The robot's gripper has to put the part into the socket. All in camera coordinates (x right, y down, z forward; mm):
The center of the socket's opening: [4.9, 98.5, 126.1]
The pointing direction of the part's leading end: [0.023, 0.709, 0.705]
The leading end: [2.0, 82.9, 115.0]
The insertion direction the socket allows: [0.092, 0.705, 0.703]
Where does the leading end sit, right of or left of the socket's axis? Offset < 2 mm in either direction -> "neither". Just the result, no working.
neither

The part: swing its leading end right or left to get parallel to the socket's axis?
Right

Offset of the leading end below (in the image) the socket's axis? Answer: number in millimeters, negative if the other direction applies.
-3.2
